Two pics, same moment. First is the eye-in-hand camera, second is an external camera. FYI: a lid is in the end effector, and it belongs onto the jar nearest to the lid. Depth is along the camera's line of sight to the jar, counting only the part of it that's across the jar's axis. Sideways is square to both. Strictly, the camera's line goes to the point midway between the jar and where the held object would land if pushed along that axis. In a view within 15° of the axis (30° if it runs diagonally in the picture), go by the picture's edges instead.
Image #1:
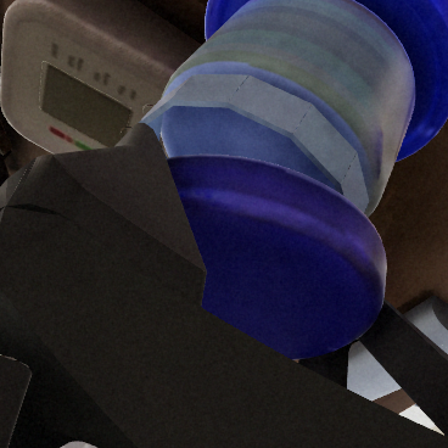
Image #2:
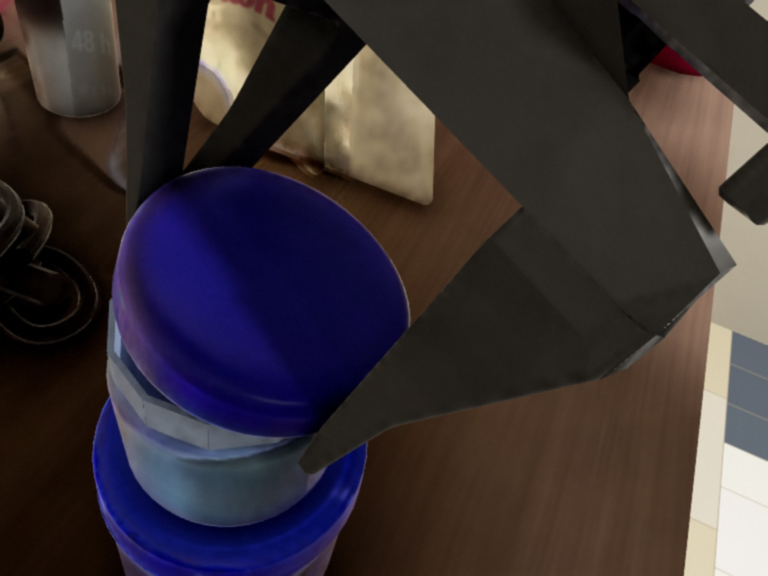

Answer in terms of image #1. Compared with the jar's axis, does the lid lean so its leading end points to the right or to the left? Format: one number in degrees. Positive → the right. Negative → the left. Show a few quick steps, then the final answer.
Leading end at x=245, y=246
10 mm back along its center line: x=235, y=284
If it were straight, that would be at x=223, y=281
The difference has a component of 12.1 px to the right
At about 4.98 px/mm, that's 12.1 / 4.98 = 2.4 mm
Its back end leans asin(2.4 / 10) = 14° that way, so its leading end points to the left
Final answer: -14
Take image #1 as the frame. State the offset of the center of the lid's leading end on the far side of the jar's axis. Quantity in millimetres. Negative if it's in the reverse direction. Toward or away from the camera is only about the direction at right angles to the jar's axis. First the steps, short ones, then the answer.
Image #1: leading end at x=245, y=246, jar at x=235, y=198
Image #2: leading end at x=261, y=312, jar at x=234, y=318
Let g be the gap along the axis, d the offset away from image #1's camera, and s the offset to the right in image #1
s ≈ 7.4 mm
In image #1 it looks 7.4 mm out along the axis: 0.8 g + 0.59 d - 0.02 s = 7.4
In image #2 it looks 1.2 mm out along the axis: 0.63 g - 0.64 d - 0.43 s = 1.2
Solving: g = 8.4 mm, d = 1.4 mm
Final answer: 1.4
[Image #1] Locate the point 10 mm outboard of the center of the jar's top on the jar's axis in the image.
x=213, y=230
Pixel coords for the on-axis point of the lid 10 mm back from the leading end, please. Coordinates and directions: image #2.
x=275, y=284
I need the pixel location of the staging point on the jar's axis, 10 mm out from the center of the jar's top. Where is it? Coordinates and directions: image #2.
x=234, y=288
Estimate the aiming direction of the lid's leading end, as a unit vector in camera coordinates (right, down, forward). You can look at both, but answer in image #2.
[-0.41, 0.59, 0.70]
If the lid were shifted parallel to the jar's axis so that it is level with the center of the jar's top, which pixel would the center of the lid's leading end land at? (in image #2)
x=259, y=337
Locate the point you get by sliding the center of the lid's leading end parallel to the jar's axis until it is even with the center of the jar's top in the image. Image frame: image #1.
x=262, y=219
